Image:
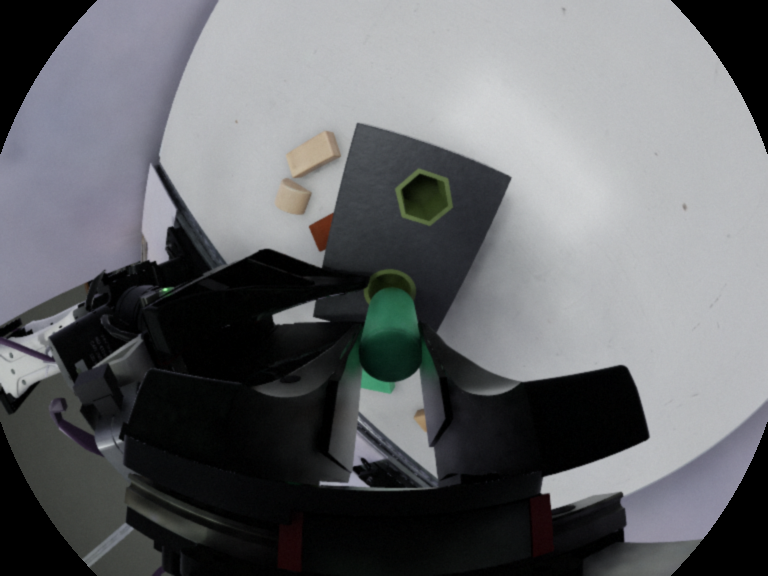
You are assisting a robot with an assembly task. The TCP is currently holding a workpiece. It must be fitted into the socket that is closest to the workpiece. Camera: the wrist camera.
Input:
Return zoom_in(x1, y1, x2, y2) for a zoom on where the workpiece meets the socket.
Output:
zoom_in(310, 240, 490, 420)
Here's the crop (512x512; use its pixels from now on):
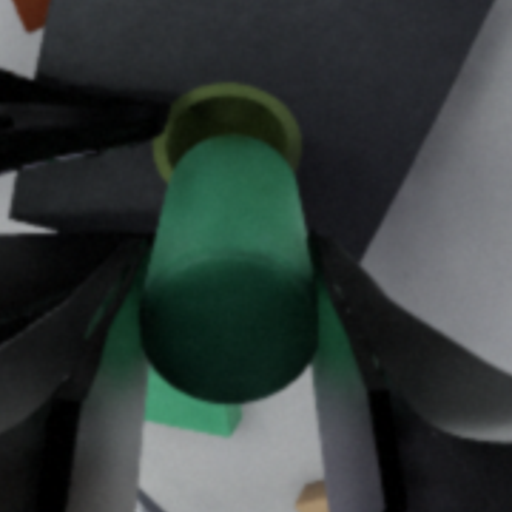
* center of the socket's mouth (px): (227, 149)
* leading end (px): (232, 195)
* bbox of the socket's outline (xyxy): [165, 95, 288, 199]
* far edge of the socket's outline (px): (226, 199)
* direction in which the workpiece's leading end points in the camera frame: [0.03, -0.29, 0.96]
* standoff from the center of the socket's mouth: 19 mm
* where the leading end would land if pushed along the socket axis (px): (233, 150)
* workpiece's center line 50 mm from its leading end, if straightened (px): (228, 359)
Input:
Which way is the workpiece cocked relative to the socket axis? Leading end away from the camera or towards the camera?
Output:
away
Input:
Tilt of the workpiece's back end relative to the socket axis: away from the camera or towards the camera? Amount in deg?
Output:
towards, 16°
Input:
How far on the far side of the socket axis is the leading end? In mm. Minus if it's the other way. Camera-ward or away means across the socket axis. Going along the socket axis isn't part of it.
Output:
0
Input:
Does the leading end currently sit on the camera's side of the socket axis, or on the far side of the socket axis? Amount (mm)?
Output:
0 mm
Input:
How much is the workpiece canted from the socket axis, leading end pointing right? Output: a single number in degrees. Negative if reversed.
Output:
0
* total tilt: 16°
